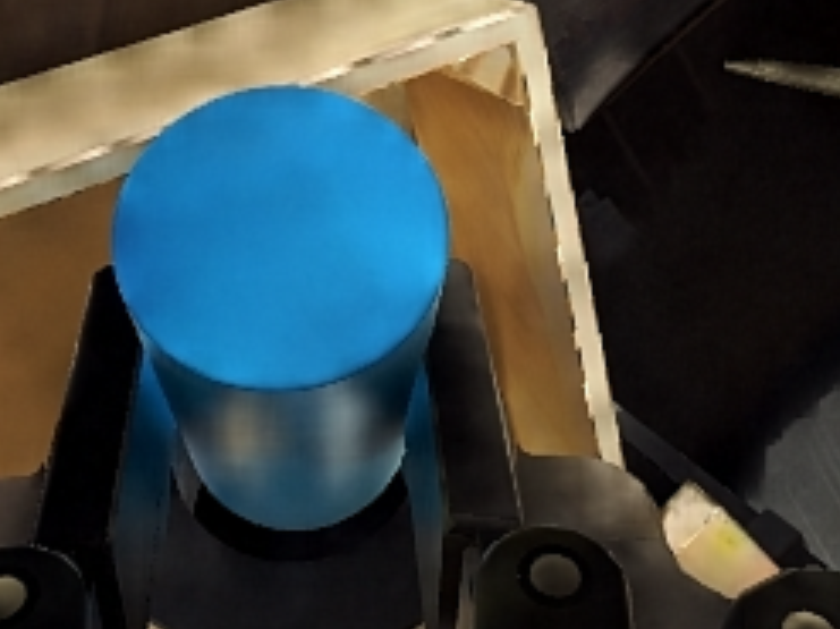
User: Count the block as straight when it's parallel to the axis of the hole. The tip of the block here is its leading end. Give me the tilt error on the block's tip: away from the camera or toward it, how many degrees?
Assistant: Away from the camera, 10.5°
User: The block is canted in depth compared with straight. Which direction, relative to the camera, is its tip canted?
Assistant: Away from the camera
